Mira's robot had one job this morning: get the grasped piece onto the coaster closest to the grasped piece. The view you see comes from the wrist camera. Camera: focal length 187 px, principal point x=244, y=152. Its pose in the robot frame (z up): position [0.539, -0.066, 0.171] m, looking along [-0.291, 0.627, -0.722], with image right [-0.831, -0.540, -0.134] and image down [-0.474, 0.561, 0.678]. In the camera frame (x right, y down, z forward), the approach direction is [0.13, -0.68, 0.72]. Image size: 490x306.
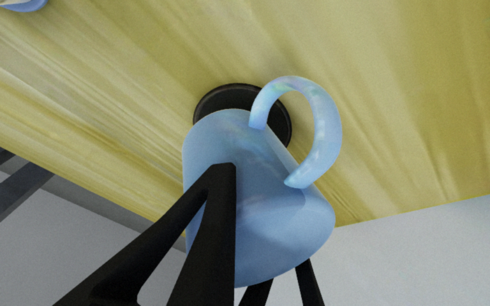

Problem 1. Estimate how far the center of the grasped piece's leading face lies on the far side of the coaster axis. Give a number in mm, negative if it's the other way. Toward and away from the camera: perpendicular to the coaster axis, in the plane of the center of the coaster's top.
-13.1

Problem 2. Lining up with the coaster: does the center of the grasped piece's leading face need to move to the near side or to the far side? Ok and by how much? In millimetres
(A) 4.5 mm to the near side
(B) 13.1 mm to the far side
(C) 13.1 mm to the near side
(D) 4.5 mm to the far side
B

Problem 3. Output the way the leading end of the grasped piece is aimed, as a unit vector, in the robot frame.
[0.28, 0.31, -0.91]

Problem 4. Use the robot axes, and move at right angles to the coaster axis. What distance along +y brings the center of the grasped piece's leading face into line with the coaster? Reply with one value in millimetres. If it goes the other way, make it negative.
+10.1

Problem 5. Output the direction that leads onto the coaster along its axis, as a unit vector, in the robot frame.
[0.00, 0.00, -1.00]

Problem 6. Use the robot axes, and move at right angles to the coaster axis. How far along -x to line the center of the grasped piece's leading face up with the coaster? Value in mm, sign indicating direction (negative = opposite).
+10.5

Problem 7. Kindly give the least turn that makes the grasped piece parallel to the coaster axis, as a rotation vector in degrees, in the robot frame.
[-18, 17, 0]

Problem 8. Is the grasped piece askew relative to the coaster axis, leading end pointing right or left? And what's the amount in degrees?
22° left

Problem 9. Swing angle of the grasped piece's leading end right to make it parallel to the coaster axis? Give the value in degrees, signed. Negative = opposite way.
+22

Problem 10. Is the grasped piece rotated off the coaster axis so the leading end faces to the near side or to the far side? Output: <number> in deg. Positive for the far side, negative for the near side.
+12

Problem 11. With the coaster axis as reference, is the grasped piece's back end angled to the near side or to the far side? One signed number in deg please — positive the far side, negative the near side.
-12

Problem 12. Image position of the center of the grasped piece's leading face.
x=229, y=151

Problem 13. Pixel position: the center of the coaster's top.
x=241, y=133

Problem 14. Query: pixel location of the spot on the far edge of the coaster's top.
x=232, y=165

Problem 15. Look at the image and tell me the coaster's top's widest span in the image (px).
100

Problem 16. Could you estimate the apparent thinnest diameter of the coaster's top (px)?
80

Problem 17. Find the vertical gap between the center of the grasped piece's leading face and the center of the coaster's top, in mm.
45.7

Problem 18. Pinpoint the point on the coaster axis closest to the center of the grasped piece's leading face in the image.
x=233, y=162

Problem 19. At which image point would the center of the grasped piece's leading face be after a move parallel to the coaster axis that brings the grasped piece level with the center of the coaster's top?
x=237, y=122
